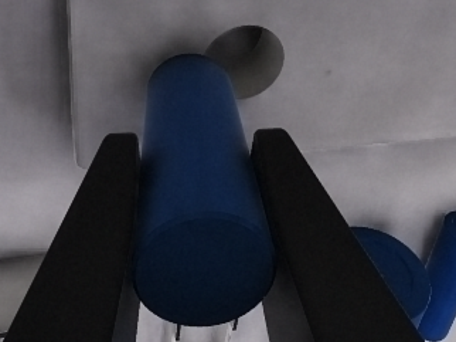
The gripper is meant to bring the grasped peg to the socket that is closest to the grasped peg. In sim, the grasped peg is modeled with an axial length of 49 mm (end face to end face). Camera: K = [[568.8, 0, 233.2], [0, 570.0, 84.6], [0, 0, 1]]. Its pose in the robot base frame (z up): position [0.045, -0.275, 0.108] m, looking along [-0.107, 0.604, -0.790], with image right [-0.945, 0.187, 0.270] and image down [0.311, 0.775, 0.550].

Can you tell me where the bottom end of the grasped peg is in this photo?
(189, 92)
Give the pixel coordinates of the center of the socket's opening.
(243, 64)
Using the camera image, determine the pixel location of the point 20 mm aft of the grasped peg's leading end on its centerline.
(194, 144)
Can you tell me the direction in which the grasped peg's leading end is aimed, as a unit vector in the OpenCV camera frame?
[-0.10, -0.39, 0.91]
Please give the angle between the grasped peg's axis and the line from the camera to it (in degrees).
24.0°
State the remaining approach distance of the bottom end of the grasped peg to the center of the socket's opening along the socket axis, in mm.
3.5 mm
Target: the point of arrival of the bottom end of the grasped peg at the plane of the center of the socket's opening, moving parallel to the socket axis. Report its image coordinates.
(186, 82)
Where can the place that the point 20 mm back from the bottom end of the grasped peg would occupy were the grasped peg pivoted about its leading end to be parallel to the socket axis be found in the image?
(216, 163)
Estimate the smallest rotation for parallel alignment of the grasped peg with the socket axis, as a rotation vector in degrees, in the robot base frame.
[-13, -7, 0]
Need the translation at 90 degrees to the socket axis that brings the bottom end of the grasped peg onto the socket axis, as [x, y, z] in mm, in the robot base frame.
[-11.6, 0.2, 0.0]
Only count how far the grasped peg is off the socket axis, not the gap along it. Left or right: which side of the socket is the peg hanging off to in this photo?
left
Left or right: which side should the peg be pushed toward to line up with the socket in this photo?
right
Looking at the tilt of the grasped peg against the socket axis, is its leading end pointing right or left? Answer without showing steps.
right
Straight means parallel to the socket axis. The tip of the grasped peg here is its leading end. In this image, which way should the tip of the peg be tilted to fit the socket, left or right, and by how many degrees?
Left, 5.0 degrees
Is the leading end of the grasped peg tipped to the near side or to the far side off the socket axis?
far side
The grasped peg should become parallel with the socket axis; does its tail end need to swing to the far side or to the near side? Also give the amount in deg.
far side, 14.1°
